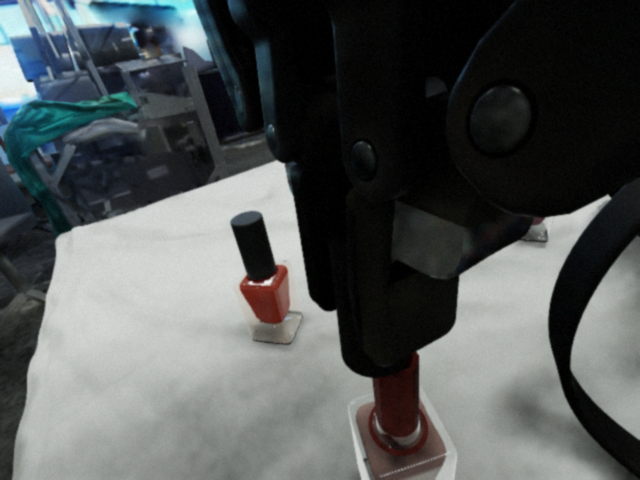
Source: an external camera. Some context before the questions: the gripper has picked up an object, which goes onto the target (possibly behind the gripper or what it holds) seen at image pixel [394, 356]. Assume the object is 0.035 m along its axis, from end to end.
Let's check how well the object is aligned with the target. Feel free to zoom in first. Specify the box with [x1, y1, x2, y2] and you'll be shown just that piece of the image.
[310, 290, 470, 450]
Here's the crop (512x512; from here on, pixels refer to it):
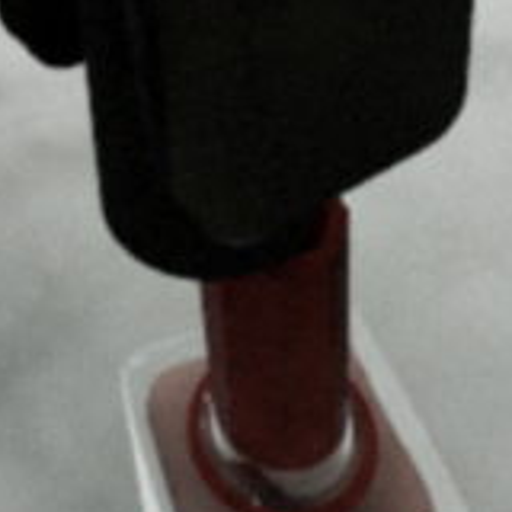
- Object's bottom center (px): (203,197)
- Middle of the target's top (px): (269,212)
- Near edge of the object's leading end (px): (207,284)
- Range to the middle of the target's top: 9.4 cm
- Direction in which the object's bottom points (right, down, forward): [0.11, 0.88, 0.45]
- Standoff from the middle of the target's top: 3.4 mm
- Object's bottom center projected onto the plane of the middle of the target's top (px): (206,225)
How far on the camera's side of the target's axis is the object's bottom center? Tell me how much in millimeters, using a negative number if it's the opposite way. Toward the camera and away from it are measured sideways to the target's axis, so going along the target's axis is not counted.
1.2
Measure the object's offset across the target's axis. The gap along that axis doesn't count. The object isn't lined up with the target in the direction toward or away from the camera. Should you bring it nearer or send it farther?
Farther
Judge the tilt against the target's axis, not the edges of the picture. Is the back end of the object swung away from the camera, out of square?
Yes
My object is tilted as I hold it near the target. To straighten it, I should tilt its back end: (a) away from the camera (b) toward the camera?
b
